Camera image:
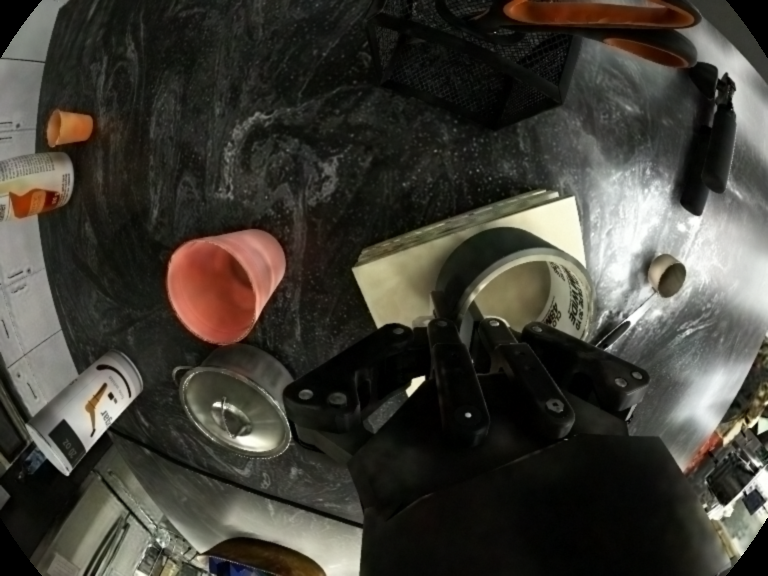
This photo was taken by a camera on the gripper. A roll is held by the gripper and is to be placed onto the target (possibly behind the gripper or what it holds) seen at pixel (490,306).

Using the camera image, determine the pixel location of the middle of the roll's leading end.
(500, 292)

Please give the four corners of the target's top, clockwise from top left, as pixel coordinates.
(350, 268), (575, 194), (591, 335), (407, 398)

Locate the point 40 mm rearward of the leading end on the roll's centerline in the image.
(522, 320)

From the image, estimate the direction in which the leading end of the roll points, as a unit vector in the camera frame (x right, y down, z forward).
[0.03, -0.38, 0.93]

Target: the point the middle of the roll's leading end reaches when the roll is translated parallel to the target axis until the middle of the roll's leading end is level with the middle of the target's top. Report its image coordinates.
(498, 290)

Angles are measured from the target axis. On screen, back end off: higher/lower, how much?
Lower, 2°

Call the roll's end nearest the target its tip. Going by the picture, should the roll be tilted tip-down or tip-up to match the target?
tip-down

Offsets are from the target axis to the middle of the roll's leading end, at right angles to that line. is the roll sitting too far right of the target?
yes

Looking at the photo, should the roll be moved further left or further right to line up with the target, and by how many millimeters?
Further left, 4.2 mm

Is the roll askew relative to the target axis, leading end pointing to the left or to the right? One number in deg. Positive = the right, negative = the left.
-1

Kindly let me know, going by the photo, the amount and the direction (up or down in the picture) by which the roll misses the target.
Up, 11.9 mm

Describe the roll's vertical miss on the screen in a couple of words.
Too far up

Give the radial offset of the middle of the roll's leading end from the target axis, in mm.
12.6 mm
